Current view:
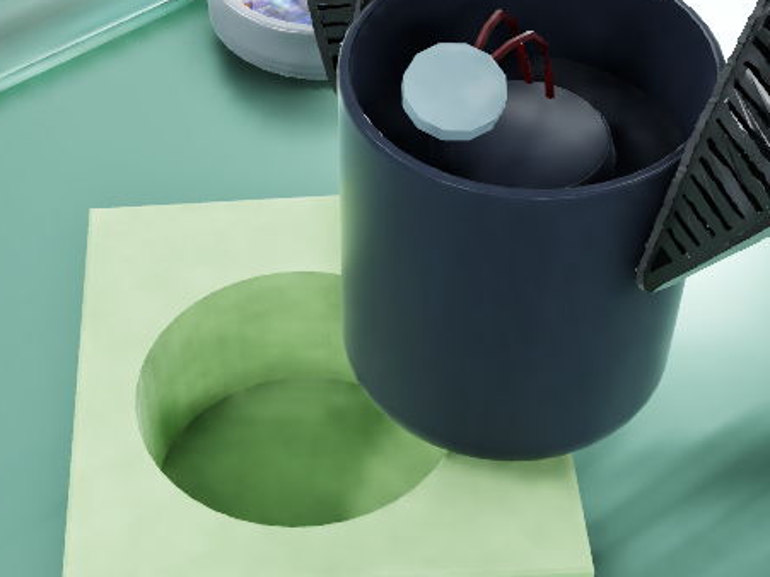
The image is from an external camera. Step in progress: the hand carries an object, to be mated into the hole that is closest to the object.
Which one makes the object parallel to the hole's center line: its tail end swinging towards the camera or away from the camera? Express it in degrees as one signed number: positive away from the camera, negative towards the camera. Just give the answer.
0

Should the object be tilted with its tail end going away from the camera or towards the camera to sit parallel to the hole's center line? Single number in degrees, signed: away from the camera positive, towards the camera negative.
0

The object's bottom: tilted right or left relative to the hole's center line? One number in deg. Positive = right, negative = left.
0

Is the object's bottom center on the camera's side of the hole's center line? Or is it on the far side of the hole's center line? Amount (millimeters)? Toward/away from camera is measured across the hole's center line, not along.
far side, 12.4 mm
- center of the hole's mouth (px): (297, 390)
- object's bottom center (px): (502, 336)
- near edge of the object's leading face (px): (507, 465)
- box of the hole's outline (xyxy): [134, 271, 462, 526]
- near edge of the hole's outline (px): (287, 527)
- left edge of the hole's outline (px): (136, 386)
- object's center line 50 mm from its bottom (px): (521, 148)
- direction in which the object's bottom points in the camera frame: [0.07, 0.66, 0.75]
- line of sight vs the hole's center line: 39°
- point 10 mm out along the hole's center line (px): (295, 357)
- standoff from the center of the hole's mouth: 2.8 mm
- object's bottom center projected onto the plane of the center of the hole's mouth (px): (501, 346)
